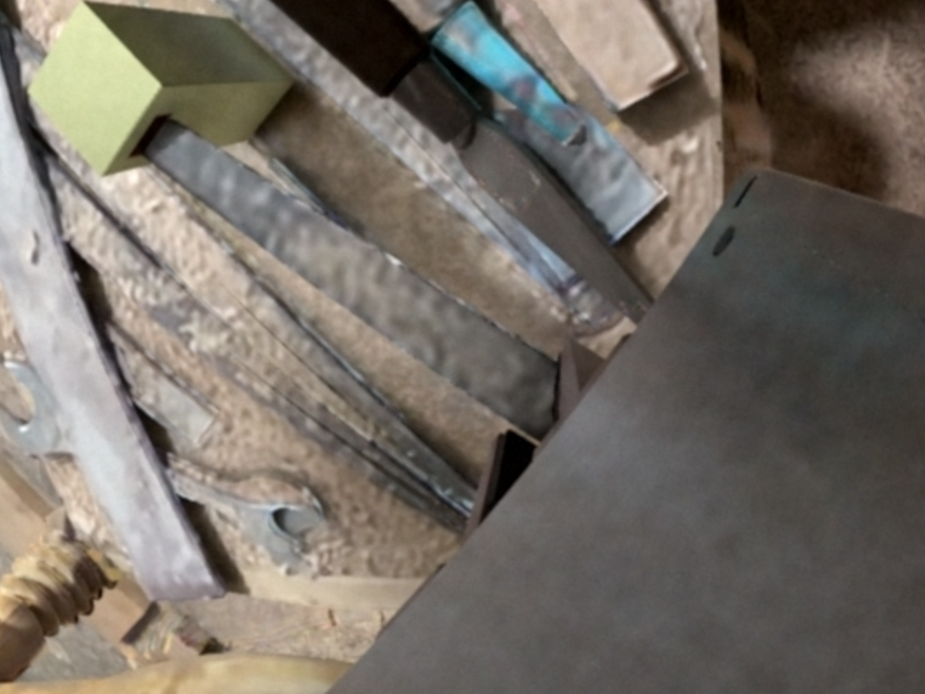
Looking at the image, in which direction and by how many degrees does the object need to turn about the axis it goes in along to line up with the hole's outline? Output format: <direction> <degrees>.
counterclockwise 14

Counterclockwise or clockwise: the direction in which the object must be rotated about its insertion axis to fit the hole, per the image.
counterclockwise

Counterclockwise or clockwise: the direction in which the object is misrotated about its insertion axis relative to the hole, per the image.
clockwise

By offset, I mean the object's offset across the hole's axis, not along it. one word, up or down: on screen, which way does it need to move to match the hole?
down

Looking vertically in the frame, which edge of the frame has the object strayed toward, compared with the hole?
The top edge

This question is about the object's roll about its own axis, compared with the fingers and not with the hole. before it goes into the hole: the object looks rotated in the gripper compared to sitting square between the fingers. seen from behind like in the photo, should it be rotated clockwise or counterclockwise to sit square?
counterclockwise

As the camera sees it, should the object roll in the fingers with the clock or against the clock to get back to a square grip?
against the clock

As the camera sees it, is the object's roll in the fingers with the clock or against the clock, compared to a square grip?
with the clock

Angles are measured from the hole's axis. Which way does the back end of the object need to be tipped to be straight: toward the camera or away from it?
The back end needs to be tipped away from the camera.

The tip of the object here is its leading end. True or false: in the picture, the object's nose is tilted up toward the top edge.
False

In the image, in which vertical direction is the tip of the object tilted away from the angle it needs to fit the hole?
Down

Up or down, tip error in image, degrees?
Down 10°
